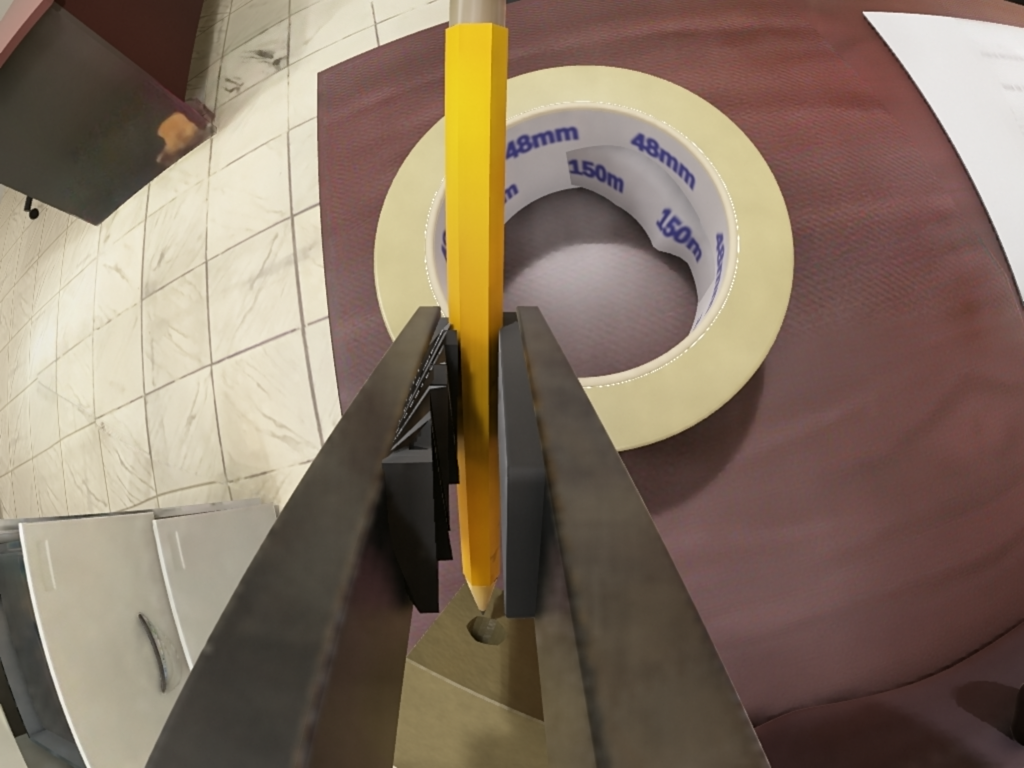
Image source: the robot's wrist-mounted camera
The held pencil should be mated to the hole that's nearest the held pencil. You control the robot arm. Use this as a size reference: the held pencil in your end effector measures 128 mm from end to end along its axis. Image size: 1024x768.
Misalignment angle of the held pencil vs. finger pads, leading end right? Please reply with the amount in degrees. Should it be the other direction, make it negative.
0
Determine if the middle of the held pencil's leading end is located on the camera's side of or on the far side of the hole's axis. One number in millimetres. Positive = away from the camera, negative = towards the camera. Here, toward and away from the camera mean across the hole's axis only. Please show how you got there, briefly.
Leading end at (483, 614), hole at (487, 630)
Gap along the axis ≈ 5.6 mm
Pushed straight in, it lands at (477, 629)
Its miss has a component of 2.0 px towards the camera
Scale that way ≈ 2.62 px/mm
Offset = 2.0 / 2.62 = 0.8 mm
=> -0.8
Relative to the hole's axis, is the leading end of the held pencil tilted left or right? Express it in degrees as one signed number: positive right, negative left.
12
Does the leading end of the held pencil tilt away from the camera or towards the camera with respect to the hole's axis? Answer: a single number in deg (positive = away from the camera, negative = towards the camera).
18
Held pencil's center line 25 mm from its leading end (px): (480, 550)
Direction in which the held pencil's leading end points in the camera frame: [-0.02, 0.86, 0.51]
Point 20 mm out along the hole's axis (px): (509, 572)
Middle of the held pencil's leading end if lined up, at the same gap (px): (492, 615)
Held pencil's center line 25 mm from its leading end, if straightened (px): (512, 535)
